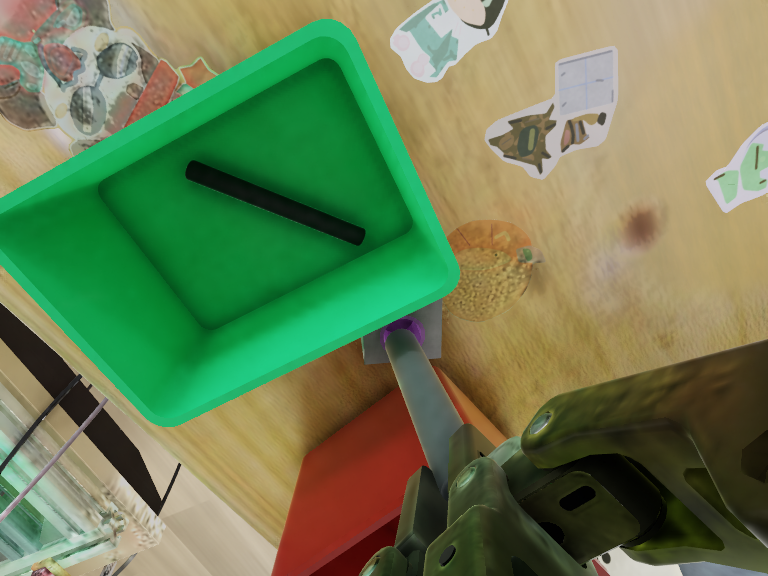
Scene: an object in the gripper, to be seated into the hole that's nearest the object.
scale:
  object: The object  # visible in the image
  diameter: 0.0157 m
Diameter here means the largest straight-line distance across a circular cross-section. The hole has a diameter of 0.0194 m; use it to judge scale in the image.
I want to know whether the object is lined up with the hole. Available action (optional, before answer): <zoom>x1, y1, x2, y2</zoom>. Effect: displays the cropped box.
<zoom>340, 290, 480, 430</zoom>
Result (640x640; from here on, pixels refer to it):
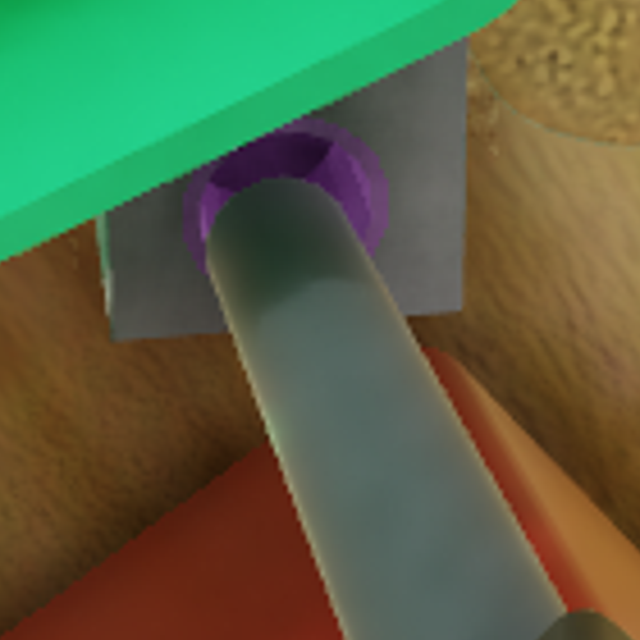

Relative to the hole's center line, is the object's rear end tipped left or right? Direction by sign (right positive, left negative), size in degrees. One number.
4

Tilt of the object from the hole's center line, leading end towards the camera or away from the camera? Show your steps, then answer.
Leading end at (275, 240)
50 mm back along its center line: (382, 470)
If it were straight, that would be at (360, 530)
The difference has a component of 48.5 px towards the camera
At about 9.46 px/mm, that's 48.5 / 9.46 = 5.1 mm
Its rear end leans asin(5.1 / 50) = 6° that way, so its leading end points away from the camera
Answer: away

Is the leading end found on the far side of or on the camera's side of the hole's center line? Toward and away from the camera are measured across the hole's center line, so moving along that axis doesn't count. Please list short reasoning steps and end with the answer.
Leading end at (275, 240), hole at (286, 211)
Gap along the axis ≈ 7.9 mm
Pushed straight in, it lands at (265, 204)
Its miss has a component of 12.4 px towards the camera
Scale that way ≈ 7.79 px/mm
Offset = 12.4 / 7.79 = 1.6 mm
Answer: camera's side
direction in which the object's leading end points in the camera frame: [-0.15, -0.28, 0.95]
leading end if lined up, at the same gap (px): (297, 246)
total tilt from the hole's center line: 7 deg
